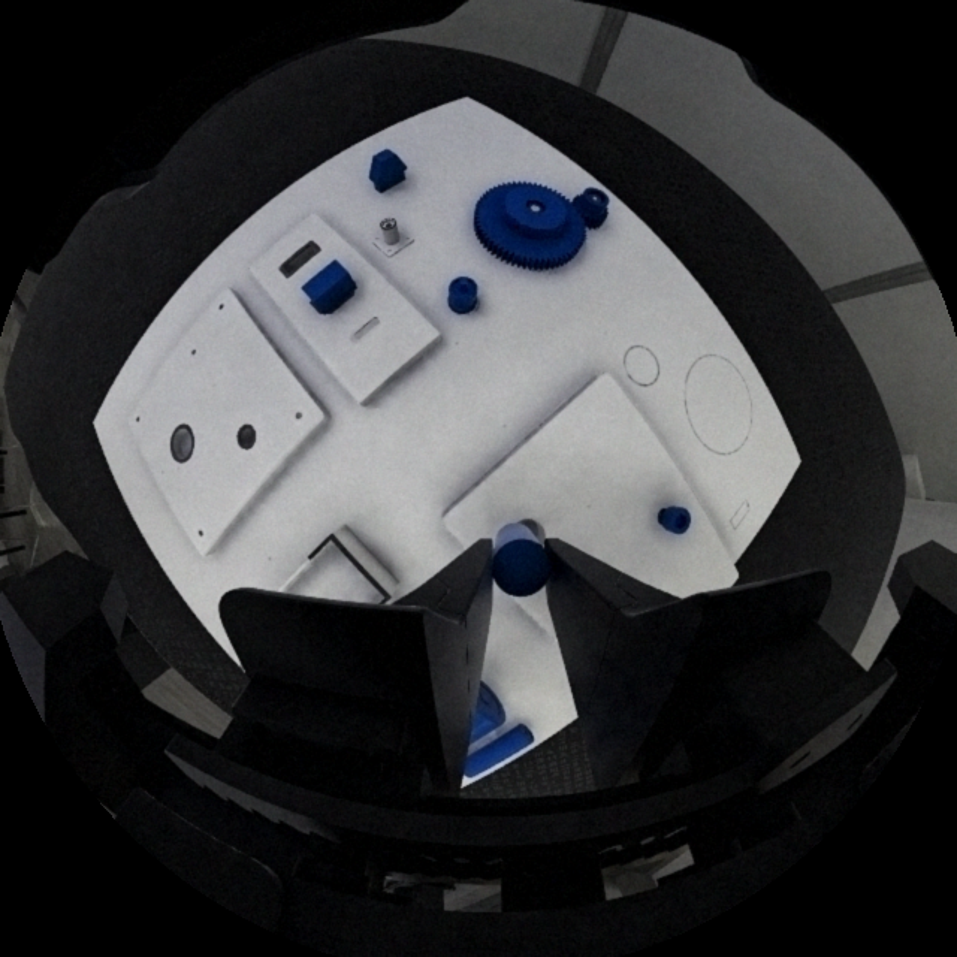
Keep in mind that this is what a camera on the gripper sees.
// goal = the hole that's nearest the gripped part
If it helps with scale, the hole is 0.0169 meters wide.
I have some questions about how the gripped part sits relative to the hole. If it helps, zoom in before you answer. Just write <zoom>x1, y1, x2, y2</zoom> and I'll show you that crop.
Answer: <zoom>420, 470, 570, 620</zoom>
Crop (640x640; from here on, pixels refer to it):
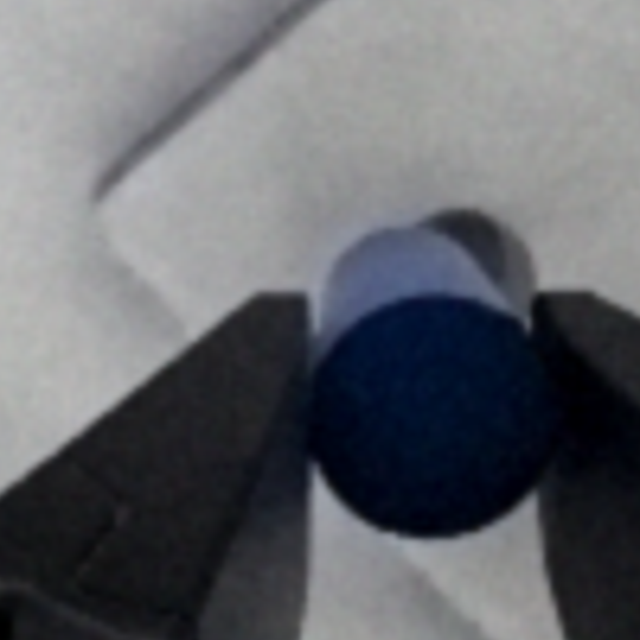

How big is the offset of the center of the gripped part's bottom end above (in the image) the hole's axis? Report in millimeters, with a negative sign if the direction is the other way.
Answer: 0.9

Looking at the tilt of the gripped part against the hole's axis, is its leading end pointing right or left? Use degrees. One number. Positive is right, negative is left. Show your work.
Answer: Leading end at (405, 309)
30 mm back along its center line: (420, 365)
If it were straight, that would be at (473, 397)
The difference has a component of 53.1 px left
At about 12.89 px/mm, that's 53.1 / 12.89 = 4.1 mm
Its tail end leans asin(4.1 / 30) = 8° that way, so its leading end points right
=> 8

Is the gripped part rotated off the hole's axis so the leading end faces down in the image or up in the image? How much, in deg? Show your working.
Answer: Leading end at (405, 309)
30 mm back along its center line: (420, 365)
If it were straight, that would be at (473, 397)
The difference has a component of 32.1 px up in the image
At about 12.44 px/mm, that's 32.1 / 12.44 = 2.6 mm
Its tail end leans asin(2.6 / 30) = 5° that way, so its leading end points down in the image
=> Down, 5°

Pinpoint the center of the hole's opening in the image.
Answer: (458, 288)

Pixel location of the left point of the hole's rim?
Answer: (378, 291)

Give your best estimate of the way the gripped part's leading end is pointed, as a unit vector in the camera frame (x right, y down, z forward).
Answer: [0.07, 0.04, 1.00]

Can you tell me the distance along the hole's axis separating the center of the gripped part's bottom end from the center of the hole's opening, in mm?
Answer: 12.4 mm

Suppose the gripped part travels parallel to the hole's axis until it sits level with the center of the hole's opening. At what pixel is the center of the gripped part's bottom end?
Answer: (384, 282)
